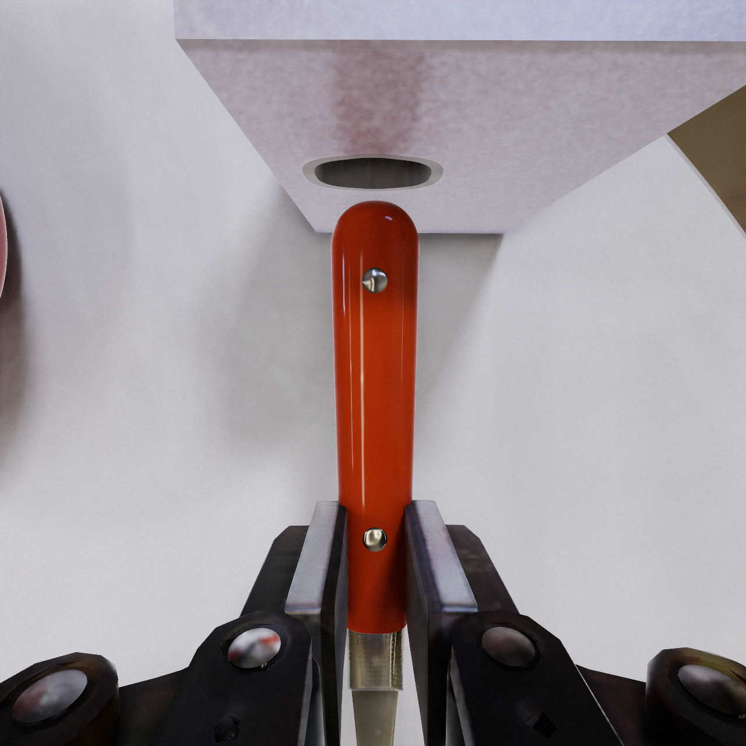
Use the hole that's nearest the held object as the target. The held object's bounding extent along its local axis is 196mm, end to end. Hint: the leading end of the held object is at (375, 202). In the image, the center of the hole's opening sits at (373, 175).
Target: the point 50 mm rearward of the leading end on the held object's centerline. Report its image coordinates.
(374, 446)
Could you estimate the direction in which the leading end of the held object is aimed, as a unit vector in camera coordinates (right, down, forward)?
[0.00, -1.00, -0.05]
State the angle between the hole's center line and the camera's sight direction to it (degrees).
73°
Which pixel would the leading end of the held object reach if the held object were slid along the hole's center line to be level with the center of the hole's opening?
(375, 174)
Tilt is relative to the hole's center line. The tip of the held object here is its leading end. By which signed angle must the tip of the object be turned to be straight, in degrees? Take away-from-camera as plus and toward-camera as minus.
-5°
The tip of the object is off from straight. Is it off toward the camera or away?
away
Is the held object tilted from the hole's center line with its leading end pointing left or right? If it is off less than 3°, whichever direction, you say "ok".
ok
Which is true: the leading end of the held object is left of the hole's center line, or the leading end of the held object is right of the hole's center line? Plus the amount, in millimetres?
Right, 0.5 mm
